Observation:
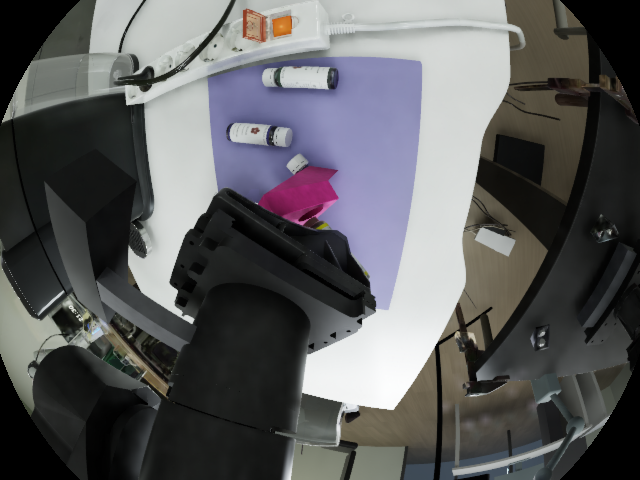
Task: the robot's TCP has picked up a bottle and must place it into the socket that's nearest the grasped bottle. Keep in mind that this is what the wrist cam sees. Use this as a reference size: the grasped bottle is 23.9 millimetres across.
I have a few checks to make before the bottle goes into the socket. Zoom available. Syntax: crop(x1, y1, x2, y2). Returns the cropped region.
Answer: crop(270, 160, 370, 260)
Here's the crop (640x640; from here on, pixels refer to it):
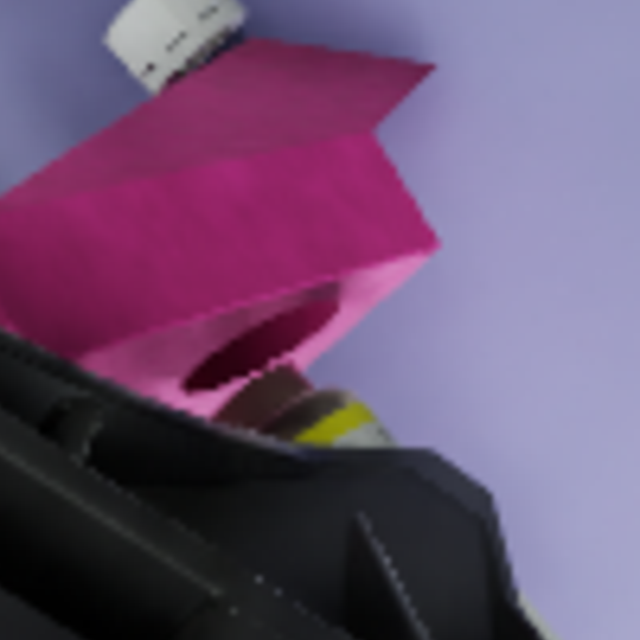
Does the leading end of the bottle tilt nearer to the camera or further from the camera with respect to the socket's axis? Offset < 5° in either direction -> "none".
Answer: none
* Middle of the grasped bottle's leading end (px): (248, 399)
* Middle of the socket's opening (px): (261, 347)
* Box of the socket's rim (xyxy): [181, 298, 340, 394]
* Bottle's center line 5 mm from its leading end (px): (271, 427)
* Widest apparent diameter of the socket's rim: 181 px
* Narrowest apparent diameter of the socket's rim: 41 px
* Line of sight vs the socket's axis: 77°
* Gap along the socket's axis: 6.9 mm
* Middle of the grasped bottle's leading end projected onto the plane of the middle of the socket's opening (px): (224, 356)
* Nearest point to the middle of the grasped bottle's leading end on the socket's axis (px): (285, 389)
